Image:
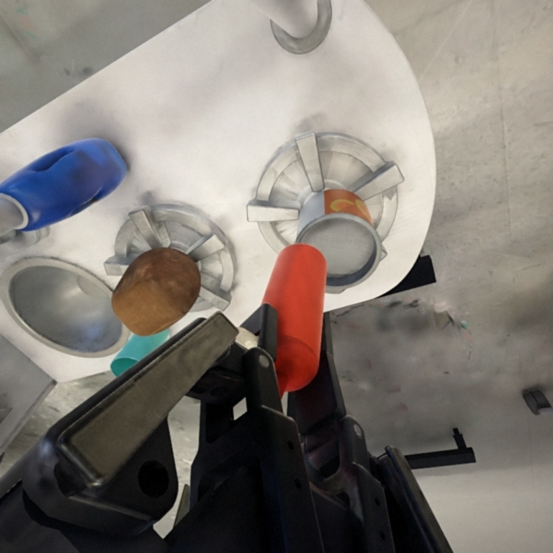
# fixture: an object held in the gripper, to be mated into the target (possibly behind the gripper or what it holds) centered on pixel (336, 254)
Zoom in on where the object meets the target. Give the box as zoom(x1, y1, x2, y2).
zoom(180, 110, 470, 400)
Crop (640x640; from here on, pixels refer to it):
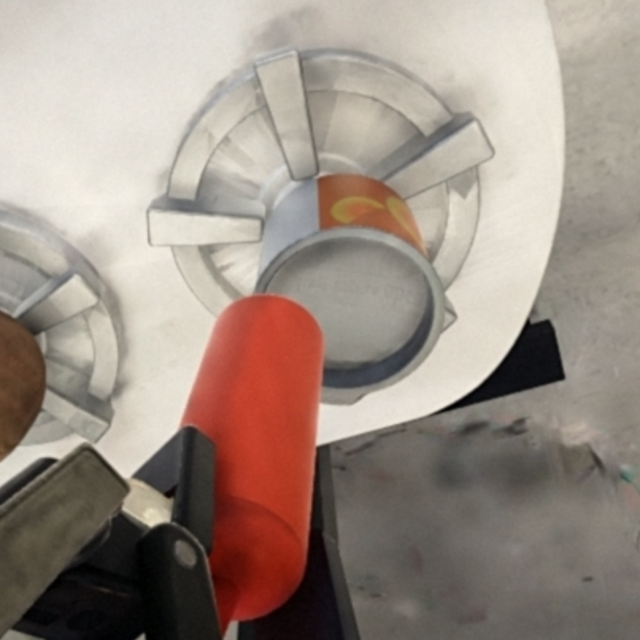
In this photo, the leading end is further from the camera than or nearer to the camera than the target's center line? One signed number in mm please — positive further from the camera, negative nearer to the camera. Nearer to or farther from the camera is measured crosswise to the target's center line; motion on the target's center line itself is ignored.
-11.1
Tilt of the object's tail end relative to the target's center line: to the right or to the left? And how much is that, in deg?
left, 5 degrees
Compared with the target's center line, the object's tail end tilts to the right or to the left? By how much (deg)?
left, 5 degrees
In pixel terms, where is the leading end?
(267, 341)
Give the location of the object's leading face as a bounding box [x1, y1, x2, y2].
[212, 292, 324, 386]
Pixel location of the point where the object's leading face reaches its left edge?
(212, 341)
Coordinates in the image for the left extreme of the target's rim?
(260, 322)
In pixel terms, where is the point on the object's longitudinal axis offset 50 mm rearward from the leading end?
(244, 449)
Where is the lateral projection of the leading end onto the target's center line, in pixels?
(352, 368)
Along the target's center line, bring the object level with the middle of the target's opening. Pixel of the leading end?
(270, 293)
